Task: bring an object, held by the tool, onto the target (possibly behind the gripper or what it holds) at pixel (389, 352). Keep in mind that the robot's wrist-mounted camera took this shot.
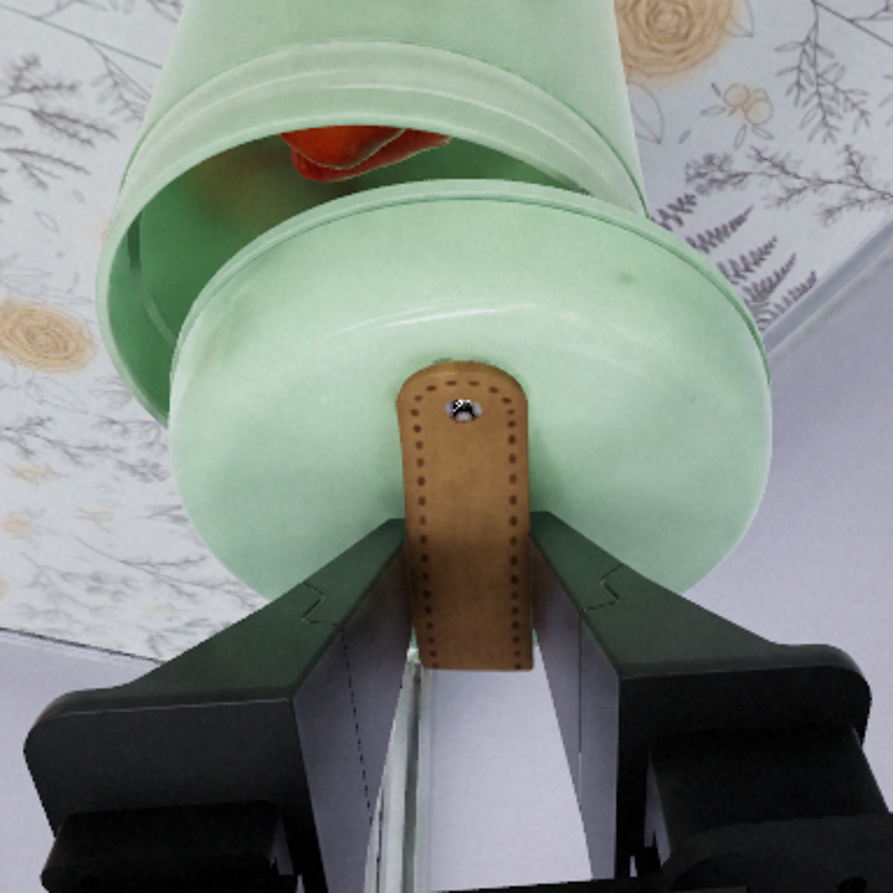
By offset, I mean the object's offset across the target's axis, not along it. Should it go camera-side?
Yes.
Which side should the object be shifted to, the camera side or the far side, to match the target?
The camera side, 8.8 mm.
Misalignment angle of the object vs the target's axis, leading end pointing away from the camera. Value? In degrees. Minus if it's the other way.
1
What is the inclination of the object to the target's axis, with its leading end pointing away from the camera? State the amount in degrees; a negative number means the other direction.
1
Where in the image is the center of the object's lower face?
[478, 418]
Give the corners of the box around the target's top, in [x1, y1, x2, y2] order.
[94, 114, 659, 509]
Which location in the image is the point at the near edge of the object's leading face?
[498, 178]
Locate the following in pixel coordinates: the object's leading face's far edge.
[465, 575]
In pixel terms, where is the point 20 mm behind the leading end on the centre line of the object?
[477, 501]
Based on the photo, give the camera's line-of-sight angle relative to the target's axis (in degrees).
47
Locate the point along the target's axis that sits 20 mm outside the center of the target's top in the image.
[383, 433]
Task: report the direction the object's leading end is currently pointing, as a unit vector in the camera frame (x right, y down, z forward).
[-0.05, -0.77, 0.64]
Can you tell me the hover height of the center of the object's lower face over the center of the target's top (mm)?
8.3
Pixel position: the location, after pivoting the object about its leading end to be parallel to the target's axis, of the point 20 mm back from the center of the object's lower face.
[478, 502]
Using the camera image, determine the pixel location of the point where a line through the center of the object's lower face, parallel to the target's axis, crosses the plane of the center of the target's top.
[478, 386]
